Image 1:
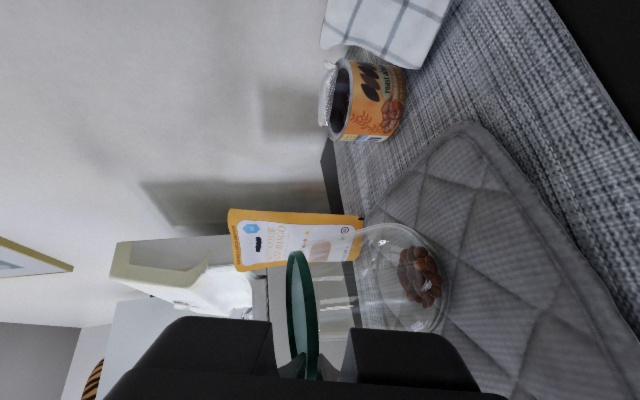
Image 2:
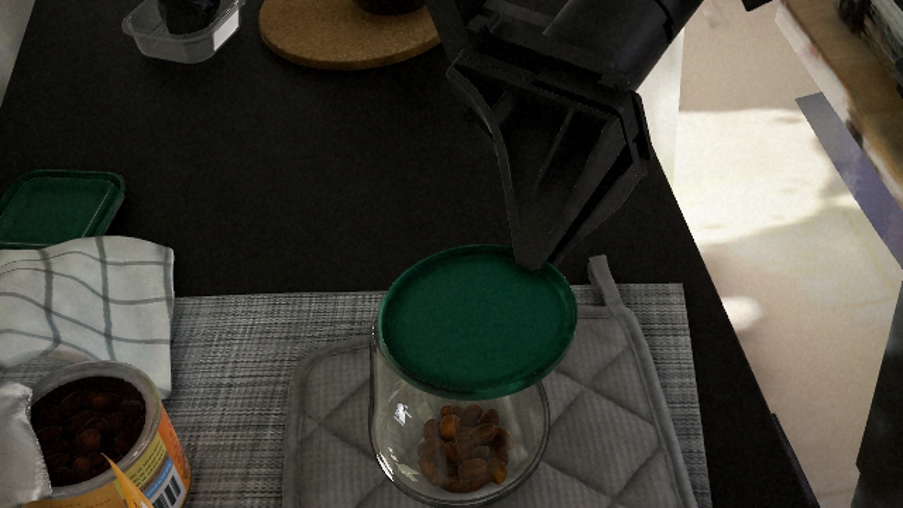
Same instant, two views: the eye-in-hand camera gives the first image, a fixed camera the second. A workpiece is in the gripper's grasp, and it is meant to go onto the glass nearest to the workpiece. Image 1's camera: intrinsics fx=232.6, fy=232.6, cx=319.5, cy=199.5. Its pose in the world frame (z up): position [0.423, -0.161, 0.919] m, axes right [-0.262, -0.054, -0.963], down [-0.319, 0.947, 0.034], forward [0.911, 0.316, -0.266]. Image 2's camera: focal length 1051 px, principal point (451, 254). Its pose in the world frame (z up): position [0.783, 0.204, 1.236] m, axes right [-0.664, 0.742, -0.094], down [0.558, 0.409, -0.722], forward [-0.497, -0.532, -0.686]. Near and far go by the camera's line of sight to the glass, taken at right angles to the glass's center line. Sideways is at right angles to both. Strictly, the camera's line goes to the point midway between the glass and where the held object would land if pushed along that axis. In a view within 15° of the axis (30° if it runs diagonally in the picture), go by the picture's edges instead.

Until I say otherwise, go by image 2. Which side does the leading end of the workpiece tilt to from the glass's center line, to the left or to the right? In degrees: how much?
1° right
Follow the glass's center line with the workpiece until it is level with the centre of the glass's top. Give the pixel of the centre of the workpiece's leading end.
(477, 327)
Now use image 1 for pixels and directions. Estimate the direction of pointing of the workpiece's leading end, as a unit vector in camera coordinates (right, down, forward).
[0.96, -0.01, 0.27]
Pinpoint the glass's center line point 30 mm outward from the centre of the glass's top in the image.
(265, 295)
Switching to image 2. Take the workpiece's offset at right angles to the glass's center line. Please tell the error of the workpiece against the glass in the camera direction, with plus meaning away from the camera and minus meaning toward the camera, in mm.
-6.3 mm
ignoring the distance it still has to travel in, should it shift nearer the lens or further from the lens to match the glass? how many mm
further from the lens, 6.3 mm
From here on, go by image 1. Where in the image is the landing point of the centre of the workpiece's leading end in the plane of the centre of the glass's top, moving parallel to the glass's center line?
(307, 311)
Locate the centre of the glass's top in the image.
(306, 289)
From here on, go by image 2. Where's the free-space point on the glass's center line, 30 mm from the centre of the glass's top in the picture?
(437, 275)
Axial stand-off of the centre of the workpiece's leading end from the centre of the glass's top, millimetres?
4.0 mm
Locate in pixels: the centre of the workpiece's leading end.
(476, 321)
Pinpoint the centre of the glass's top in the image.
(444, 321)
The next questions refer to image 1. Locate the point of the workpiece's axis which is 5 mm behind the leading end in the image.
(295, 313)
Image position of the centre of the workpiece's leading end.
(302, 312)
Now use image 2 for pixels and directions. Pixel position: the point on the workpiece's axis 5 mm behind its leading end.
(475, 314)
